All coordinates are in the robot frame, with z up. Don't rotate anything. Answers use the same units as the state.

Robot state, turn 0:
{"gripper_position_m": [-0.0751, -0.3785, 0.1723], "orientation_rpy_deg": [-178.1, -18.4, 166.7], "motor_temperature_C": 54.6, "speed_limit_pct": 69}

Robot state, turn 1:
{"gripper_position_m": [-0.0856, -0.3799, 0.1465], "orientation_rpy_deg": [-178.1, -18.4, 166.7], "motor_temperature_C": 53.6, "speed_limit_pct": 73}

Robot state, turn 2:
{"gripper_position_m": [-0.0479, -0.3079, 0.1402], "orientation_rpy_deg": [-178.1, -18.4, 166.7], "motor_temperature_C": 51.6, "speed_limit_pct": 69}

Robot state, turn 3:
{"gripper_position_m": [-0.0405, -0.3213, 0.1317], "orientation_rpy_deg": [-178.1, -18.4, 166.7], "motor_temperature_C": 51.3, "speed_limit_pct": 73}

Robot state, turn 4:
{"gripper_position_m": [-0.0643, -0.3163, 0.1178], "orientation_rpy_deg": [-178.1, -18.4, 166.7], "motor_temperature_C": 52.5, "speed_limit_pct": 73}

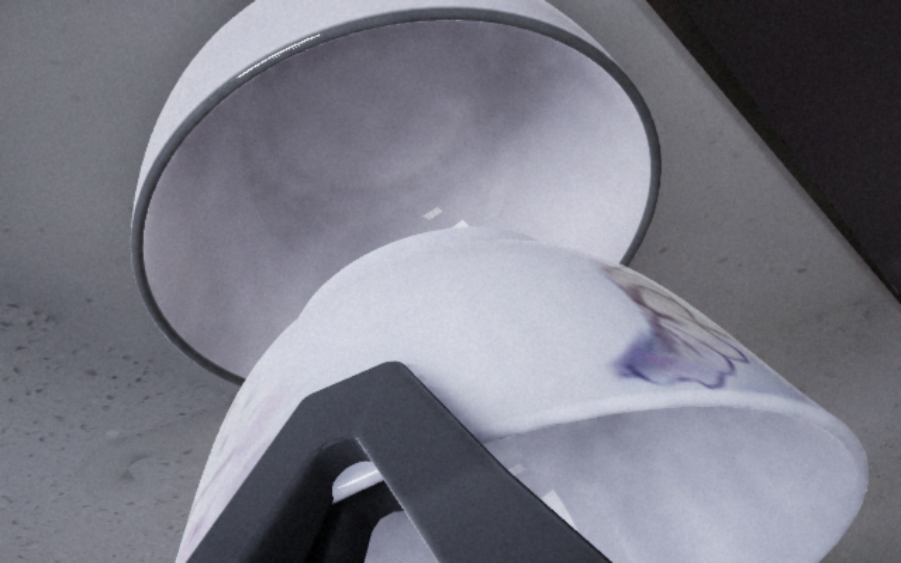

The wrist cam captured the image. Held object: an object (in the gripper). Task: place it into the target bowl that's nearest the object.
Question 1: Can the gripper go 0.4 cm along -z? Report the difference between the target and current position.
[0.0000, 0.0000, -0.0040]

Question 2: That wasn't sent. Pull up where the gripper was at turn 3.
[-0.0405, -0.3213, 0.1317]

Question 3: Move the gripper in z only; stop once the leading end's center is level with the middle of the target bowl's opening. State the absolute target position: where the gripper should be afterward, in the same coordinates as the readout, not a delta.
[-0.0643, -0.3163, 0.0988]

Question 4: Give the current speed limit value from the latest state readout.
73%
